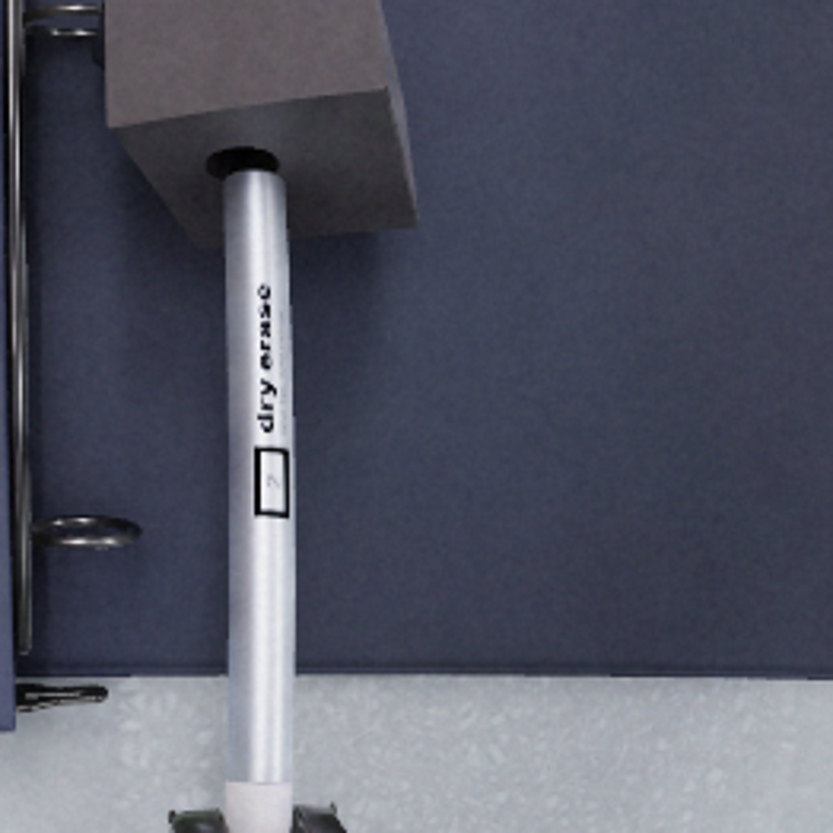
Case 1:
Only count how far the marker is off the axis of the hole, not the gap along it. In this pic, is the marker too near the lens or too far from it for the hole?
Too far

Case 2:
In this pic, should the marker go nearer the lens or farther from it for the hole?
Nearer

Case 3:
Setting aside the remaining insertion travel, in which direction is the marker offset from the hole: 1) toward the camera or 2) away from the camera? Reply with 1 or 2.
2

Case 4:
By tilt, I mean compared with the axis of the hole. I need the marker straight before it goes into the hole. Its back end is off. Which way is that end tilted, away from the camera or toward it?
Away from the camera.

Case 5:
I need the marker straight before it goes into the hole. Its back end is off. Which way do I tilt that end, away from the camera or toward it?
Toward the camera.

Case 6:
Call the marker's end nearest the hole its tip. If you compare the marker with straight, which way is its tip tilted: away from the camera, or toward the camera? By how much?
Toward the camera, 1.5 degrees

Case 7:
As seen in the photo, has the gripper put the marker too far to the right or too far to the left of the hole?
It has put it too far to the right.

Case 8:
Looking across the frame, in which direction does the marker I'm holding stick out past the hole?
To the right.
